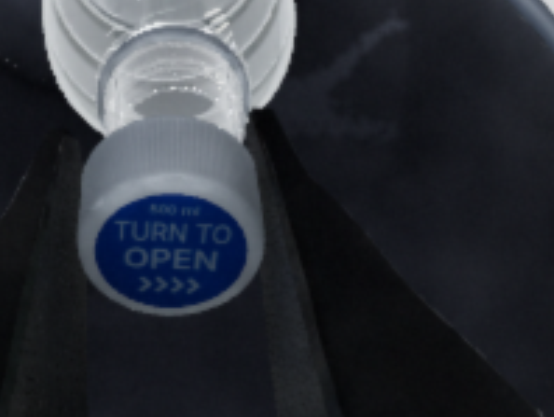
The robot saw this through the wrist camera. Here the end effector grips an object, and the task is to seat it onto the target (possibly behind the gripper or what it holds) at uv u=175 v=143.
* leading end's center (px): [170, 187]
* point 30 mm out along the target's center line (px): [180, 243]
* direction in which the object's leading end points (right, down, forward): [0.00, -0.52, 0.85]
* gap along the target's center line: 12 mm
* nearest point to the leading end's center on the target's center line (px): [177, 180]
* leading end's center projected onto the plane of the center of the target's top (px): [168, 150]
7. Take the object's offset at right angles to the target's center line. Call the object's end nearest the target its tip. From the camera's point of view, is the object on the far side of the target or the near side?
The far side
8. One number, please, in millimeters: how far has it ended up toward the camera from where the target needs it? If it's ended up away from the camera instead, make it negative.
-1 mm
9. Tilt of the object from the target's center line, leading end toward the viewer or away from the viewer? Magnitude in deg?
5 degrees toward
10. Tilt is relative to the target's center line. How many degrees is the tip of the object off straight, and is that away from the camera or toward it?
5°, toward the camera
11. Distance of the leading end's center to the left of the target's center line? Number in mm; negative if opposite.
1
